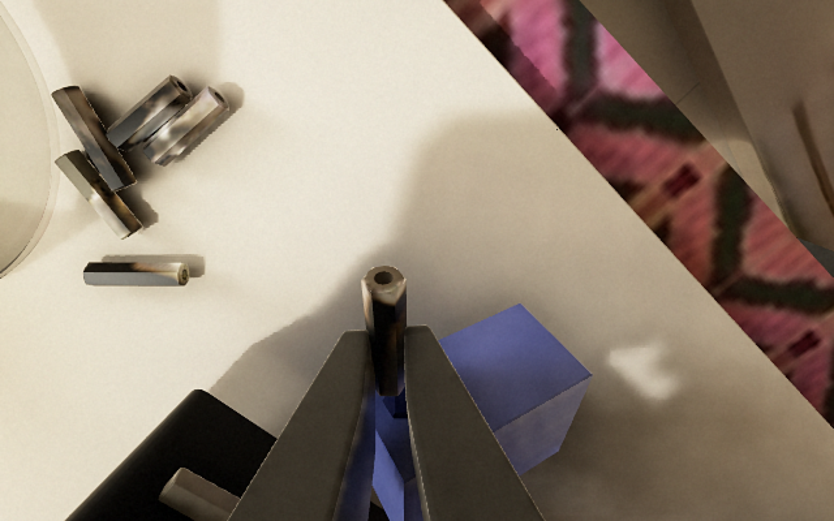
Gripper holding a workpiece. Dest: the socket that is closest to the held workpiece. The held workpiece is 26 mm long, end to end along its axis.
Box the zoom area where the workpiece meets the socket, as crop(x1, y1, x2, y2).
crop(250, 200, 490, 440)
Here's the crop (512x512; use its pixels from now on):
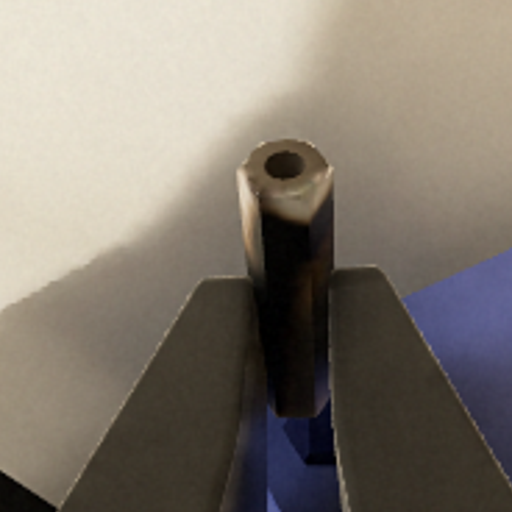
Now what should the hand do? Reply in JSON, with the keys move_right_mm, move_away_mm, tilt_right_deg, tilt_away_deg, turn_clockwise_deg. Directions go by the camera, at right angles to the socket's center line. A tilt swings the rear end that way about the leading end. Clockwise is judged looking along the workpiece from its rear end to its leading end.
{"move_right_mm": 2.8, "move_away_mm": -1.7, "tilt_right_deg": 0, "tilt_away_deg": 0, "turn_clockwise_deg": 0}
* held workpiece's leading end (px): (297, 391)
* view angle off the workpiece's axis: 34°
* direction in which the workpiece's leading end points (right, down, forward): [-0.01, 0.75, 0.66]
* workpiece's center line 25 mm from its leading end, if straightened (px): (288, 176)
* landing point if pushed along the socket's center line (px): (298, 409)
